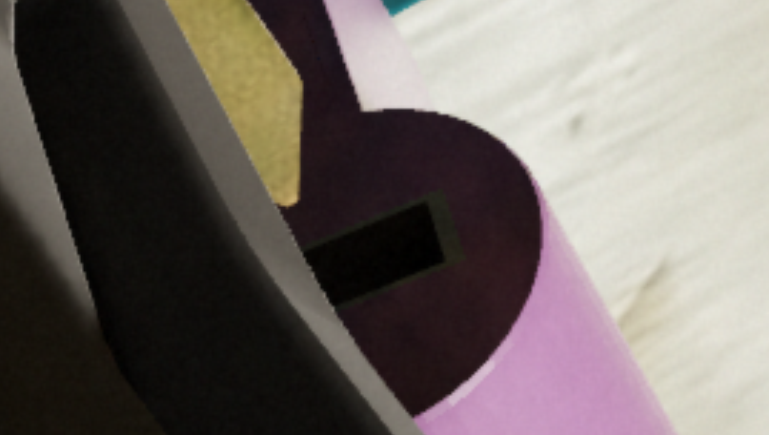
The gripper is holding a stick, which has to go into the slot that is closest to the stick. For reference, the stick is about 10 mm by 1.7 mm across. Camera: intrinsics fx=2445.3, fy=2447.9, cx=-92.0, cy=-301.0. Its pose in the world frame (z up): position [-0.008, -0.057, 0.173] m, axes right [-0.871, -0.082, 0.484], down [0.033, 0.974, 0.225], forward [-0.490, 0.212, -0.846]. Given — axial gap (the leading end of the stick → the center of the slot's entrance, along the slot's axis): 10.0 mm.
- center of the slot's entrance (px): (339,270)
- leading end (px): (287,194)
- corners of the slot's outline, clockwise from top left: (238,278), (426,200), (445,261), (251,340)
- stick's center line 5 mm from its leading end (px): (256,152)
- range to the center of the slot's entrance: 17.2 cm
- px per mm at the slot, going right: 14.8
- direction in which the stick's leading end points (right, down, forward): [0.49, 0.66, 0.57]
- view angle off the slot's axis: 46 degrees
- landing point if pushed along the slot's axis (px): (348,291)
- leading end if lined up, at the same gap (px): (278,174)

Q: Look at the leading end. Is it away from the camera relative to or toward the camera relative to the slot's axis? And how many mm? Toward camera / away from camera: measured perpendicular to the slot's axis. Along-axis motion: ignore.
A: toward, 2 mm

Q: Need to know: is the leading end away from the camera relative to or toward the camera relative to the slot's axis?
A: toward

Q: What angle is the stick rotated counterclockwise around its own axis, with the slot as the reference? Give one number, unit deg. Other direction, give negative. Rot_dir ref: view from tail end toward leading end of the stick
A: 11

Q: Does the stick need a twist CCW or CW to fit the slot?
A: It needs an 11° twist CW.

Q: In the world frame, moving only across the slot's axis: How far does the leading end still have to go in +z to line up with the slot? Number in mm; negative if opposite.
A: -2

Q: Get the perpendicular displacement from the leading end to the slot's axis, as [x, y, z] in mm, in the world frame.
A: [-0.7, -0.5, -1.9]

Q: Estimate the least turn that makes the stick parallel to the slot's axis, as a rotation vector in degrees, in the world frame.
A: [4, 3, -5]

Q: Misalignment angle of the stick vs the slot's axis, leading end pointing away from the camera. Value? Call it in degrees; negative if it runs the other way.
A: 7
